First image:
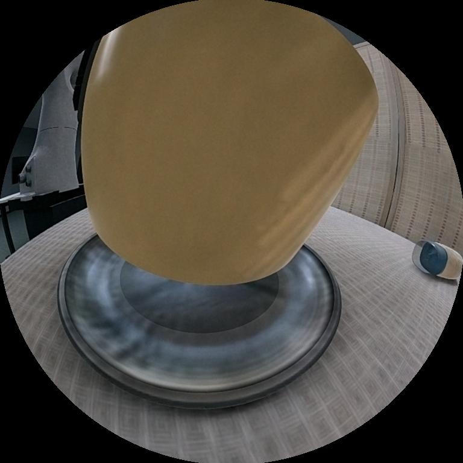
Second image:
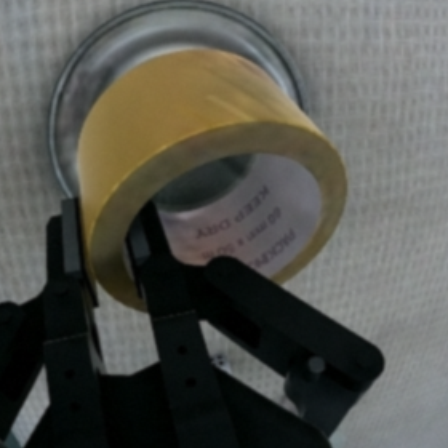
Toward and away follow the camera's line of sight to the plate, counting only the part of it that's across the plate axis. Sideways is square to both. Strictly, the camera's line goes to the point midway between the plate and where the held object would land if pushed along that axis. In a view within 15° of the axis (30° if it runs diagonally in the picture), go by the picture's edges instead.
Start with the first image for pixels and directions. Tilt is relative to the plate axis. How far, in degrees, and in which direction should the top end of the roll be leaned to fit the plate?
9° to the left

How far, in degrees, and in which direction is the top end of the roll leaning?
9° to the right

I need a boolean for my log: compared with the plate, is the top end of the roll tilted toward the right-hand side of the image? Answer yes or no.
yes

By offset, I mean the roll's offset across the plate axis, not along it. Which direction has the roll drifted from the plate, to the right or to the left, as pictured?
It has drifted to the left.

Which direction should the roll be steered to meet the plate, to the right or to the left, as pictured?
It should be steered to the right.

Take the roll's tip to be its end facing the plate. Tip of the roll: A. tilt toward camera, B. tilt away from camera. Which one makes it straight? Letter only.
A
